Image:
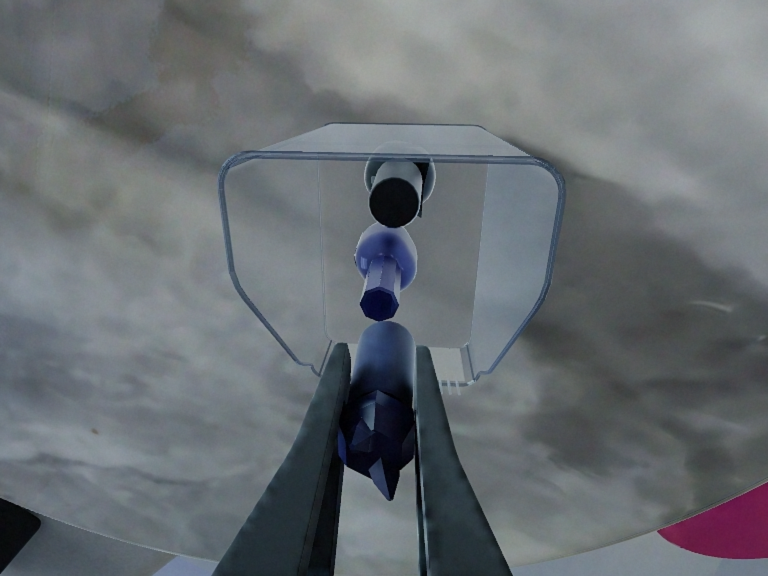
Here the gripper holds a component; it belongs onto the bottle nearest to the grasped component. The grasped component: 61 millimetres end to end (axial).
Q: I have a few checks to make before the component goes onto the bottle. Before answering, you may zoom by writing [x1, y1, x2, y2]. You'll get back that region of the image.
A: [250, 210, 510, 470]
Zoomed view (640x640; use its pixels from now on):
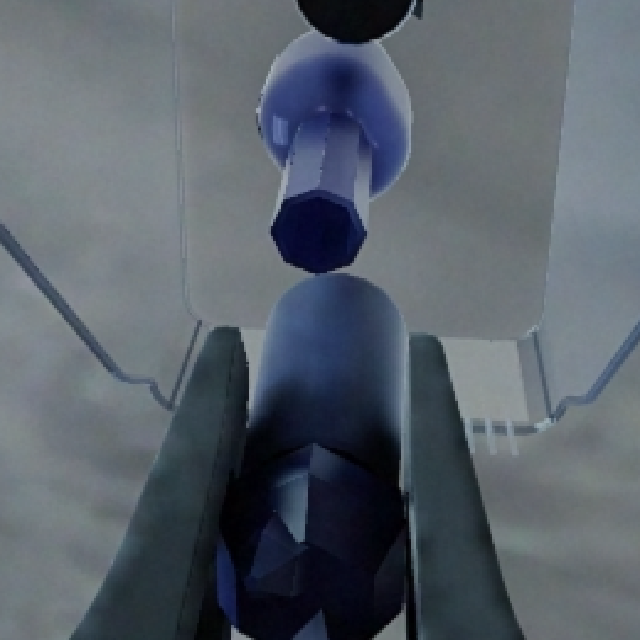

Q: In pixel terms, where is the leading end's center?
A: [336, 335]

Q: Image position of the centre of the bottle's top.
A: [318, 232]

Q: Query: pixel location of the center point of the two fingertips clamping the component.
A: [325, 346]

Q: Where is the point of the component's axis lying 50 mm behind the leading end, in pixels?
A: [308, 570]

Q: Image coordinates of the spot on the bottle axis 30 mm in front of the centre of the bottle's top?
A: [301, 325]

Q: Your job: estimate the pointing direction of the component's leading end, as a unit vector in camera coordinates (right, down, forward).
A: [0.06, -0.37, 0.93]

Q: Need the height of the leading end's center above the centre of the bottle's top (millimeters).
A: 23 mm

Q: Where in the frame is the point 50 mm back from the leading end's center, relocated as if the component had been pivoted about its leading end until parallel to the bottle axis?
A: [306, 579]

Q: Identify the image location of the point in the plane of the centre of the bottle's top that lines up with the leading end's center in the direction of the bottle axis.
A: [345, 262]

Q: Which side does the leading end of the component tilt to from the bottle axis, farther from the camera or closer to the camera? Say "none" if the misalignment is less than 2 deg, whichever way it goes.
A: none

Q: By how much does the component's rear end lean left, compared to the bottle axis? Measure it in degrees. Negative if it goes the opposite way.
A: -0.2

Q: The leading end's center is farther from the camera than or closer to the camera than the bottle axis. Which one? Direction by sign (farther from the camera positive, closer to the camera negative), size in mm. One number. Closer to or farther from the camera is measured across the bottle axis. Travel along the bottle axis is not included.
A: 5
